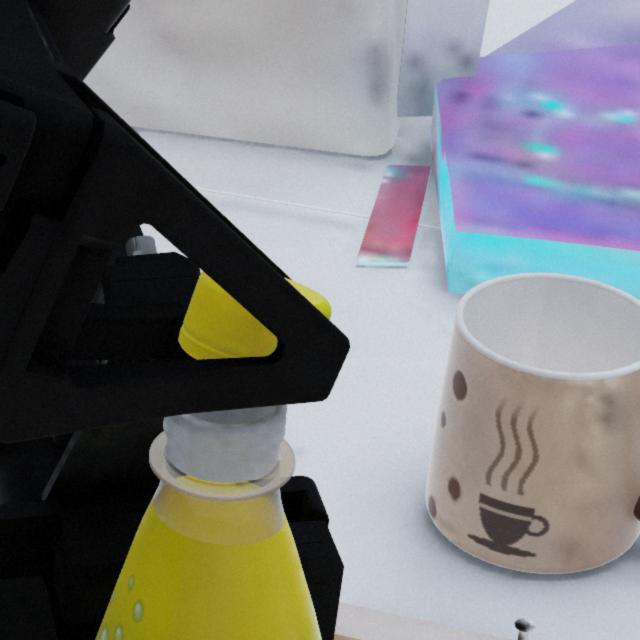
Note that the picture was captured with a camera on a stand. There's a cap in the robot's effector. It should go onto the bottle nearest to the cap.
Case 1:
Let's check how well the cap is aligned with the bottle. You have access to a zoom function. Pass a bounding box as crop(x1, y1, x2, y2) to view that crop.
crop(120, 250, 390, 520)
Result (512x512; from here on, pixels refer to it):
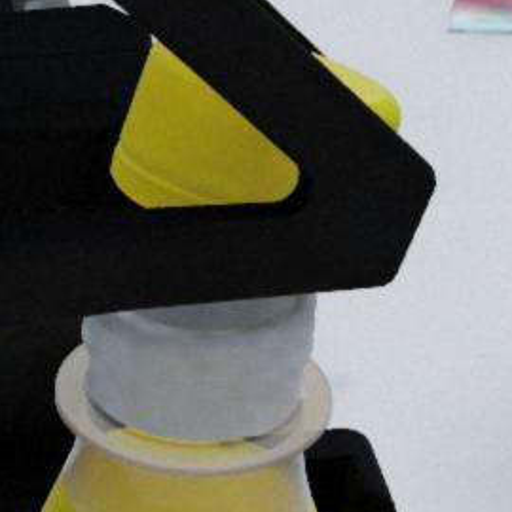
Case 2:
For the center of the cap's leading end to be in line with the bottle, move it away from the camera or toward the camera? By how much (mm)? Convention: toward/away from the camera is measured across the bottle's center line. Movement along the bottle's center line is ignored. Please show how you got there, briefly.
Lower end at [238, 211], bottle at [201, 277]
Gap along the axis ≈ 6.5 mm
Pushed straight on, it lands at [235, 260]
Its miss has a component of 19.8 px away from the camera
Scale that way ≈ 4.5 px/mm
Offset = 19.8 / 4.5 = 4.4 mm
Answer: toward, 4.4 mm
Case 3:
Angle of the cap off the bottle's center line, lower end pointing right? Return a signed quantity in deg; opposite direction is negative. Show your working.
Lower end at [238, 211]
10 mm back along its center line: [262, 130]
If it were straight, that would be at [243, 136]
The difference has a component of 18.7 px right
At about 8.74 px/mm, that's 18.7 / 8.74 = 2.1 mm
Its rear end leans asin(2.1 / 10) = 12° that way, so its lower end points left
Answer: -12
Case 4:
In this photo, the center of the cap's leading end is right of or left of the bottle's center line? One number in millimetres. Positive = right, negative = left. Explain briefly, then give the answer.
Lower end at [238, 211], bottle at [201, 277]
Gap along the axis ≈ 6.5 mm
Pushed straight on, it lands at [235, 260]
Its miss has a component of 32.0 px right
Scale that way ≈ 8.67 px/mm
Offset = 32.0 / 8.67 = 3.7 mm
Answer: 3.7
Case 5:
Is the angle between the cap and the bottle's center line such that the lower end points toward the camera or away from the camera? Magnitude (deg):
toward, 16 degrees
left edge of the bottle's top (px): [91, 270]
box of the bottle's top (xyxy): [92, 221, 311, 336]
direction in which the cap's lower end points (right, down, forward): [-0.28, 0.93, 0.21]
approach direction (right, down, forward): [-0.07, 0.87, 0.49]
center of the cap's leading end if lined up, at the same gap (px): [204, 229]
